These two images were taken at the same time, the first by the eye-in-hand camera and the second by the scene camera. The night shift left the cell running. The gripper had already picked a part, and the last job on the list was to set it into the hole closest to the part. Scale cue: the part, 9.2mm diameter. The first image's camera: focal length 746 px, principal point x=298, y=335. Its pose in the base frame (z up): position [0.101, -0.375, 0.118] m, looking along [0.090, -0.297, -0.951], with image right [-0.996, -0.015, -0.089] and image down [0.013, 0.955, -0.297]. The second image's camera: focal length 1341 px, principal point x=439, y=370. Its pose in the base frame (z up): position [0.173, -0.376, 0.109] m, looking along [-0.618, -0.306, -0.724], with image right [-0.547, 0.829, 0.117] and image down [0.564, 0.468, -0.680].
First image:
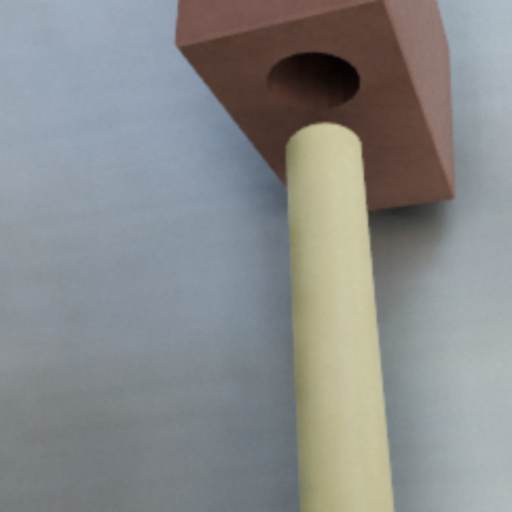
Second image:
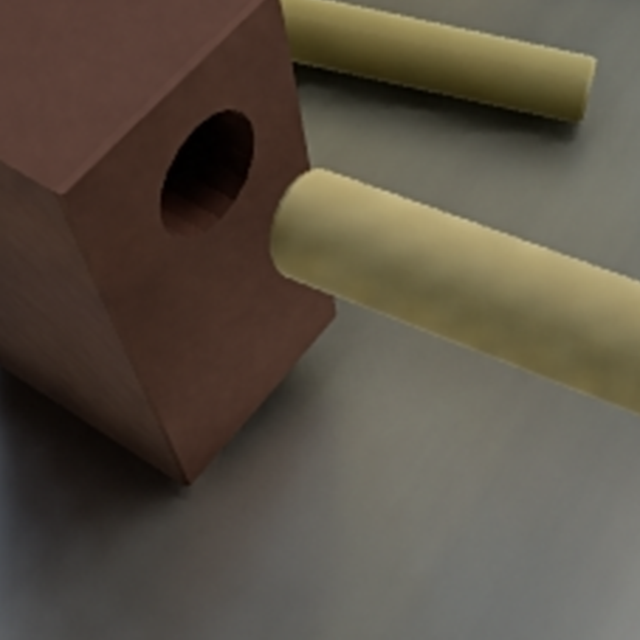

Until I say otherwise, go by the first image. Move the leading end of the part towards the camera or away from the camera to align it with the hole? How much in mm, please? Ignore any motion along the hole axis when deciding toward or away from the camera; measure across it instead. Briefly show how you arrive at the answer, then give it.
The first image: leading end at x=322, y=145, hole at x=313, y=82
The second image: leading end at x=298, y=220, hole at x=208, y=175
Let g be the gap along the axis, d the offset away from the first image's camera, and s the offset to the right in the first image
s ≈ 1.3 mm
In the first image it looks 7.2 mm out along the axis: 0.81 g + 0.59 d = 7.2
In the second image it looks -0.3 mm across the axis (down is positive): 0.74 d - 0.68 s = -0.3
Solving: g = 8.3 mm, d = 0.8 mm
Final answer: 0.8 mm towards
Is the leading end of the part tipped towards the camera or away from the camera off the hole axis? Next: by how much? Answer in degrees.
7 degrees away
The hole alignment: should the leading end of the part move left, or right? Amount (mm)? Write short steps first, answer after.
Leading end at x=322, y=145, hole at x=313, y=82
Gap along the axis ≈ 8.4 mm
Pushed straight in, it lands at x=323, y=86
Its miss has a component of 10.6 px right
Scale that way ≈ 8.0 px/mm
Offset = 10.6 / 8.0 = 1.3 mm
Final answer: 1.3 mm left
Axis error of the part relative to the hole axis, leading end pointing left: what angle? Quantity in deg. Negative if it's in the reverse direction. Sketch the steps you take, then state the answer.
Leading end at x=322, y=145
30 mm back along its center line: x=337, y=373
If it were straight, that would be at x=318, y=383
The difference has a component of 18.5 px right
At about 9.26 px/mm, that's 18.5 / 9.26 = 2.0 mm
Its back end leans asin(2.0 / 30) = 4° that way, so its leading end points left
Final answer: 4
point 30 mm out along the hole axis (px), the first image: x=308, y=309
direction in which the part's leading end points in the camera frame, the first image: [-0.04, -0.91, 0.41]
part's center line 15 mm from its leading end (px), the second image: x=461, y=281
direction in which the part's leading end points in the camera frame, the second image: [-0.87, -0.35, 0.34]
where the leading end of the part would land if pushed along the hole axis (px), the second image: x=219, y=176
